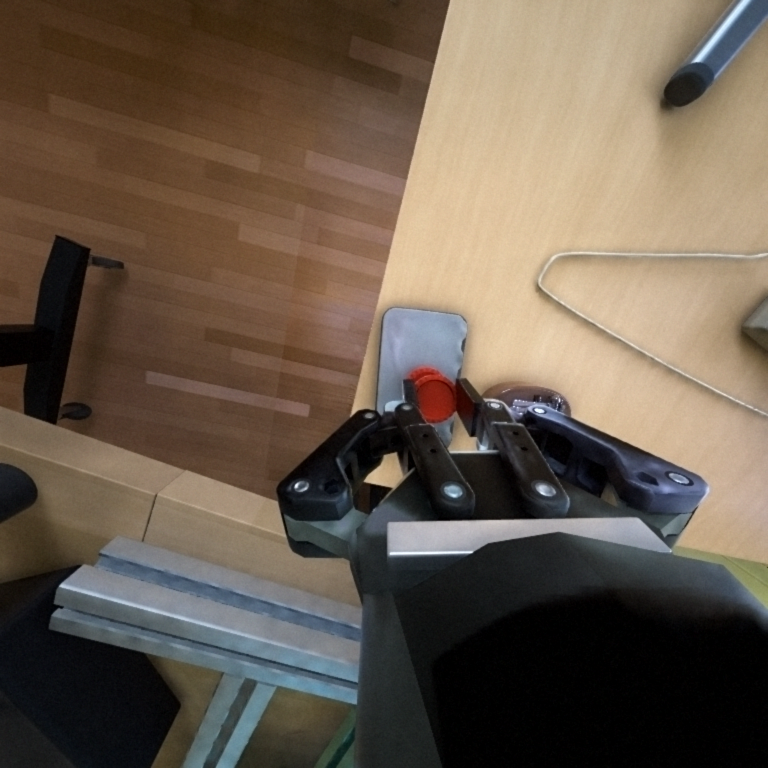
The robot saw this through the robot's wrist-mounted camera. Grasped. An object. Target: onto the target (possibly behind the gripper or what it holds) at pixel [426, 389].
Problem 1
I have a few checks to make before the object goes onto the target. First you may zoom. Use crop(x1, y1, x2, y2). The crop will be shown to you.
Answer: crop(380, 340, 480, 440)
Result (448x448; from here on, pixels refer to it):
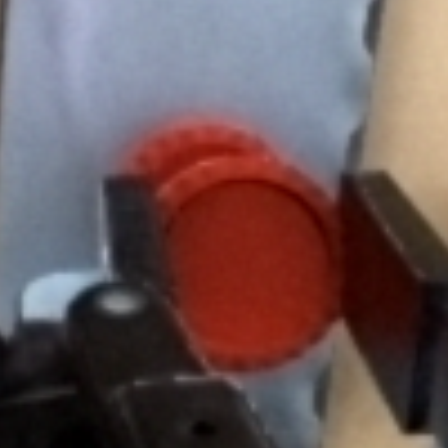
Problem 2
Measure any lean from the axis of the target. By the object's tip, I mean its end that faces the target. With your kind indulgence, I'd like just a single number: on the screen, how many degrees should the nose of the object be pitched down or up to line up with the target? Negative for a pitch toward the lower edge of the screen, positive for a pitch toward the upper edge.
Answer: +8°
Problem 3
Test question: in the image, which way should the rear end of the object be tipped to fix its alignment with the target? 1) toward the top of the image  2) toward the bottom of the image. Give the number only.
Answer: 2
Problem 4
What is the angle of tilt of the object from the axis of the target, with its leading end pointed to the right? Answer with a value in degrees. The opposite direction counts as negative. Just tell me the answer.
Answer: 3
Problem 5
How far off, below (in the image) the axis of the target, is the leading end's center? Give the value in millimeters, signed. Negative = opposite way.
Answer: 1
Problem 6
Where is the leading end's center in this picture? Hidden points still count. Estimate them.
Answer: [237, 260]
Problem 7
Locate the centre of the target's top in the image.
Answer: [206, 221]
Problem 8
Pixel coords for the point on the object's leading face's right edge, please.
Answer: [343, 260]
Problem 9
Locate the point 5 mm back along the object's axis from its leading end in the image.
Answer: [243, 265]
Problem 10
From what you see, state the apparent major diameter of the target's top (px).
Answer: 194
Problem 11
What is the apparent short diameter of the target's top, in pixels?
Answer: 181
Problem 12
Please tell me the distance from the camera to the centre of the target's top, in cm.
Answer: 19.3 cm
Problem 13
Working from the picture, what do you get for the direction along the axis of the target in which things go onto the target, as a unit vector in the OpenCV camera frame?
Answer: [-0.04, -0.23, 0.97]
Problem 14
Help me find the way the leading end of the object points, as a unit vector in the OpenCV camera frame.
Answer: [0.02, -0.09, 1.00]
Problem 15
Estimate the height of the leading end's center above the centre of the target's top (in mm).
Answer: 18
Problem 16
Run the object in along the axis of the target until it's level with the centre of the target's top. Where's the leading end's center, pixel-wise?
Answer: [212, 228]
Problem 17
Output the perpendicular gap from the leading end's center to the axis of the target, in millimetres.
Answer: 2
